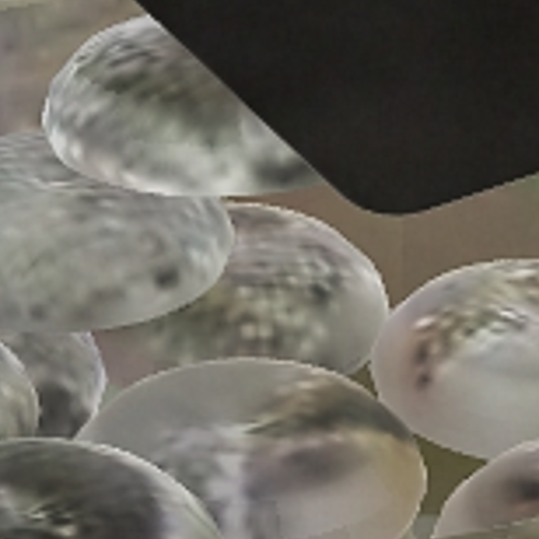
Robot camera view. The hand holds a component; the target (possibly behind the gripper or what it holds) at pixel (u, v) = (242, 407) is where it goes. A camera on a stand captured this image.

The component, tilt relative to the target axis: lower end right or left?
Right

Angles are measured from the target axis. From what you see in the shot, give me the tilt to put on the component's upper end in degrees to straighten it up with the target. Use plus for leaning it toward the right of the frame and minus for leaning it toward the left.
2°

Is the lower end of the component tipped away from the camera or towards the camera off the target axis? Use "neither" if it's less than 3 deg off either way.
Towards

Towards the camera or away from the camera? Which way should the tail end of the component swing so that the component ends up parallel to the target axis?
Towards

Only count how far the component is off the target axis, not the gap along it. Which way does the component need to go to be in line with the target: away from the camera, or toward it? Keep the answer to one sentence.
It needs to go toward the camera.

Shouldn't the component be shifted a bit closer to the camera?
Yes

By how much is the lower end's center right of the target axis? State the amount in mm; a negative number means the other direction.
-0.1
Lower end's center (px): (232, 130)
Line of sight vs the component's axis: 70 deg
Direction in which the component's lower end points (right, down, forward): [0.01, 0.89, 0.46]
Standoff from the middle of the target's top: 11.1 mm
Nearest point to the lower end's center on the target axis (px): (236, 169)
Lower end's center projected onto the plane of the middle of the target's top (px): (239, 364)
